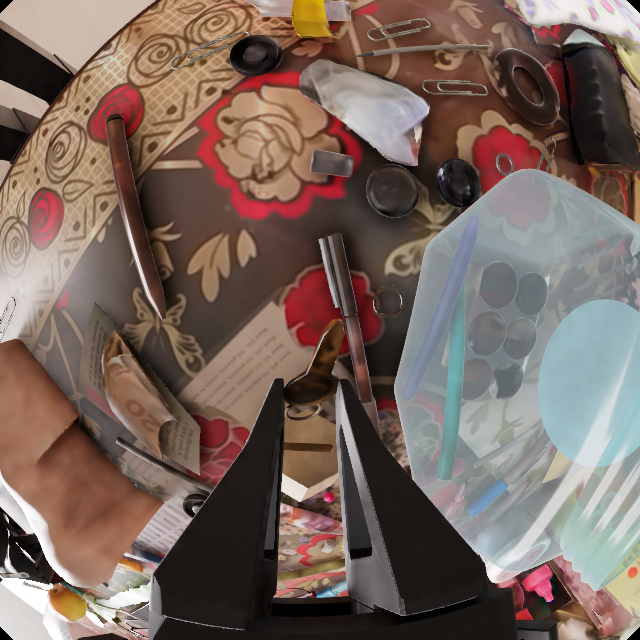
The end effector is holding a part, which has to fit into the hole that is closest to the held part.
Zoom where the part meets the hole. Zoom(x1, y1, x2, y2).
zoom(180, 310, 410, 540)
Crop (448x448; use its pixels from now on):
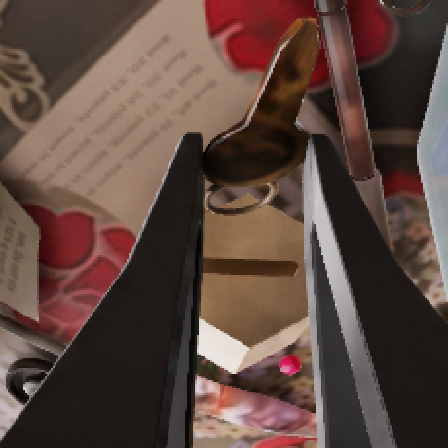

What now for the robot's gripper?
Tilt the part's tail end 5° to the left and 7° toward the viewer, pivoting on its leading end. Twist it 12° clockwise, as seen from its tail end. Shift the part 6.2 mm to the right and 6.8 mm toward the viewer. Then slide it straight in.

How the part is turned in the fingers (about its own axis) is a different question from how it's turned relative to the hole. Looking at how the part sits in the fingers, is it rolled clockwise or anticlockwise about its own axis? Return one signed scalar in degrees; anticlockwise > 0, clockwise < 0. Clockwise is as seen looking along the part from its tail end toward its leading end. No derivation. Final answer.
+13
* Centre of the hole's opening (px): (248, 267)
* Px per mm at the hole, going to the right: 4.5
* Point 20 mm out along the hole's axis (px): (259, 234)
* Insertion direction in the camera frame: [-0.14, 0.68, 0.72]
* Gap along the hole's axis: 11.1 mm
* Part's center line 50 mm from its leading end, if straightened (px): (263, 69)
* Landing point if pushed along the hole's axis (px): (229, 233)
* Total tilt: 9°
